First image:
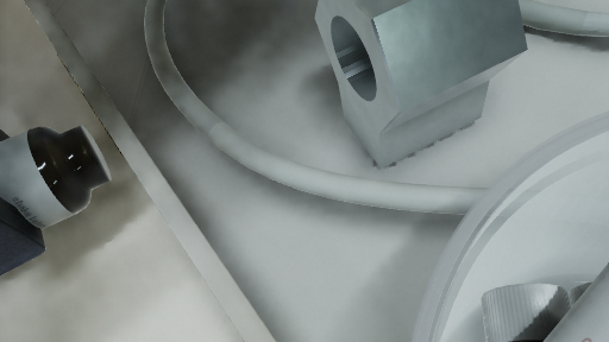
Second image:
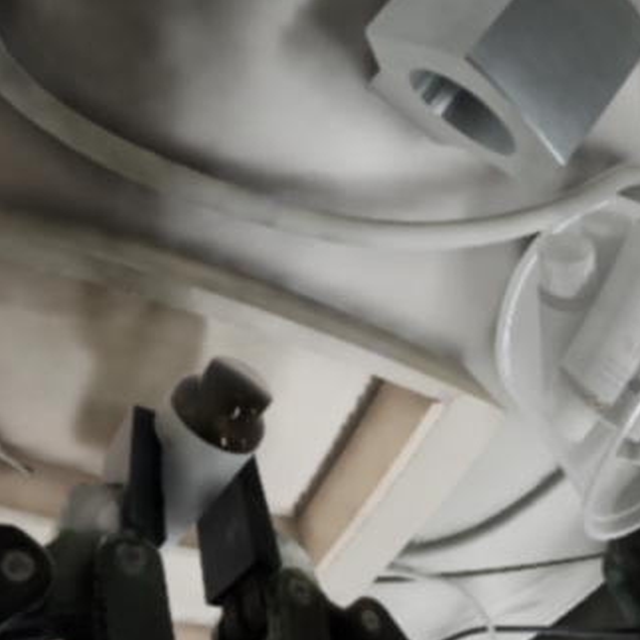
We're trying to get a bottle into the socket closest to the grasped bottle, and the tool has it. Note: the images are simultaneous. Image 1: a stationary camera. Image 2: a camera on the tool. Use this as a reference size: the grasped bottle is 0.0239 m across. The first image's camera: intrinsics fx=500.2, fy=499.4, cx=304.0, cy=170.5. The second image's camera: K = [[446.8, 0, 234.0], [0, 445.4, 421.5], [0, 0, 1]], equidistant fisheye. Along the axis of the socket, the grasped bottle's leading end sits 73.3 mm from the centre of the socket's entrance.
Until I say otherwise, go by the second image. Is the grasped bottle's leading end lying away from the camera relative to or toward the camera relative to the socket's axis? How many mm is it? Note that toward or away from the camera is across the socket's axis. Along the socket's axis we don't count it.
toward, 6 mm

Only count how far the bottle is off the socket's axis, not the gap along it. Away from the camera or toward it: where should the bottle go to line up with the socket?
Away from it

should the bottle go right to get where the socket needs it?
yes

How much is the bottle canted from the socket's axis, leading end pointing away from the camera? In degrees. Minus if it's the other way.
+1
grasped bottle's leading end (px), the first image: (96, 153)
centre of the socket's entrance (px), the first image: (352, 59)
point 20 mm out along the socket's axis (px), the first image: (289, 89)
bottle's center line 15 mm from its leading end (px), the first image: (39, 178)
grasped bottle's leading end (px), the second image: (242, 379)
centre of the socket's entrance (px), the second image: (462, 112)
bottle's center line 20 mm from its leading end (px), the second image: (197, 441)
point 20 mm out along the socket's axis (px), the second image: (405, 183)
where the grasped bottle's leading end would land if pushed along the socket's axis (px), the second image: (459, 99)
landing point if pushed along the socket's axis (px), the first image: (344, 39)

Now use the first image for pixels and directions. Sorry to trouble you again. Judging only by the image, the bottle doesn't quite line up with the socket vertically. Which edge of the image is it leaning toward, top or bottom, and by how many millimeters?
Top, 6 mm

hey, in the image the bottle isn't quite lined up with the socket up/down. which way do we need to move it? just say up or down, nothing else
down
